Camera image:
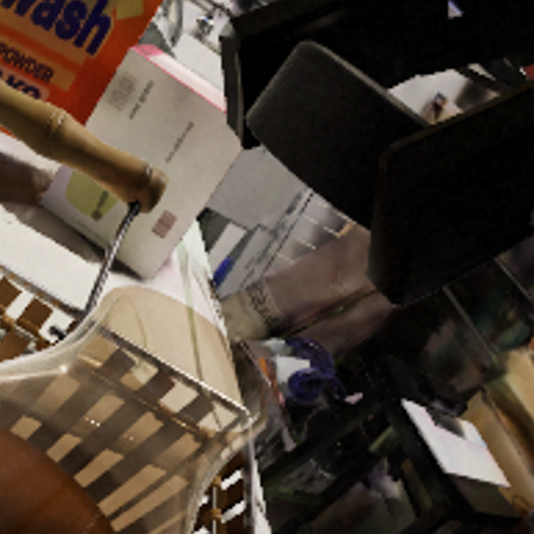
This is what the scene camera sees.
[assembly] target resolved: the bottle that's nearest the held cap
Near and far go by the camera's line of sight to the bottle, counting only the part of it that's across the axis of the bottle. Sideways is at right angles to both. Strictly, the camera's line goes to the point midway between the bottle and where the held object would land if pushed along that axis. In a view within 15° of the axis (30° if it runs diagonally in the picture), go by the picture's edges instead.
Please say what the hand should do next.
Move the held cap 20 mm toward the camera. Then guide it straight on.
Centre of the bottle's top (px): (187, 358)
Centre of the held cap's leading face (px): (332, 179)
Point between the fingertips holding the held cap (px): (294, 161)
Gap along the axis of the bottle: 25 mm
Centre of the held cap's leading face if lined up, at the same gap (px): (316, 203)
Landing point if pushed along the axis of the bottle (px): (227, 309)
